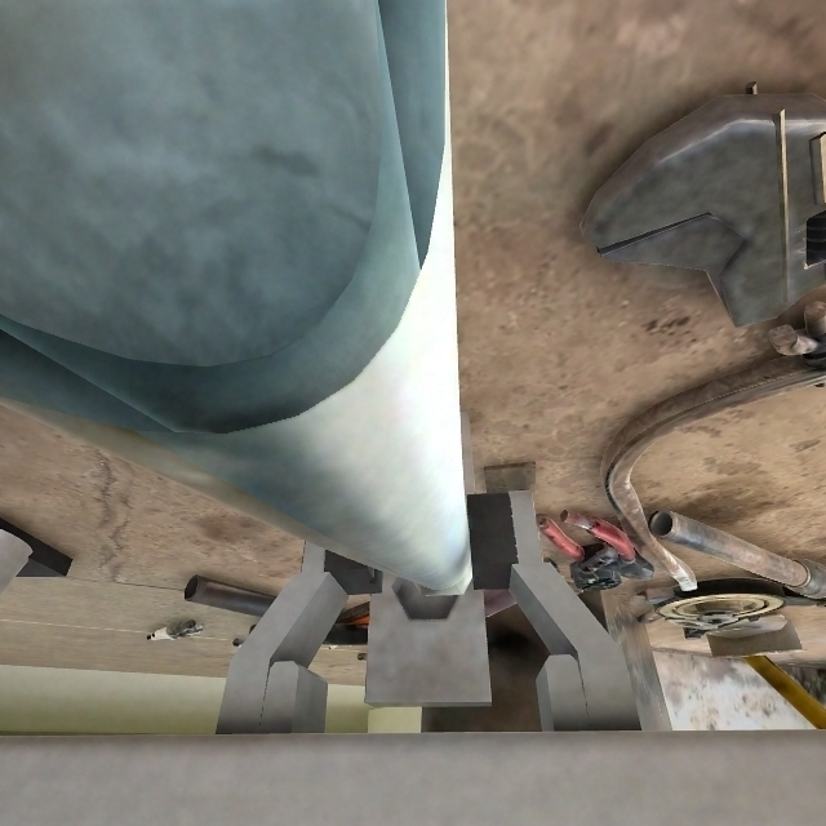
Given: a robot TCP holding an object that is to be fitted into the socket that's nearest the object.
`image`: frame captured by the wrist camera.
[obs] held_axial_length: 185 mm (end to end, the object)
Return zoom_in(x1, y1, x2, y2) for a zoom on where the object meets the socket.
zoom_in(290, 320, 650, 680)
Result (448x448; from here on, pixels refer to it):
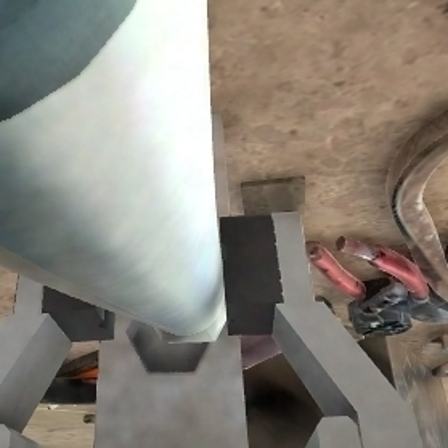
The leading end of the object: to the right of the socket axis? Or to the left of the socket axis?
Right
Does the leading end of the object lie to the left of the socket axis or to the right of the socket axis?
Right
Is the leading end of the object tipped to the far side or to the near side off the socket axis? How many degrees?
13° to the far side
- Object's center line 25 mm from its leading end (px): (186,293)
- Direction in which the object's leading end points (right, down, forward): [0.12, 0.37, 0.92]
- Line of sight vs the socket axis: 17°
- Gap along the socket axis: 27 mm
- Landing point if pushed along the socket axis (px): (197,327)
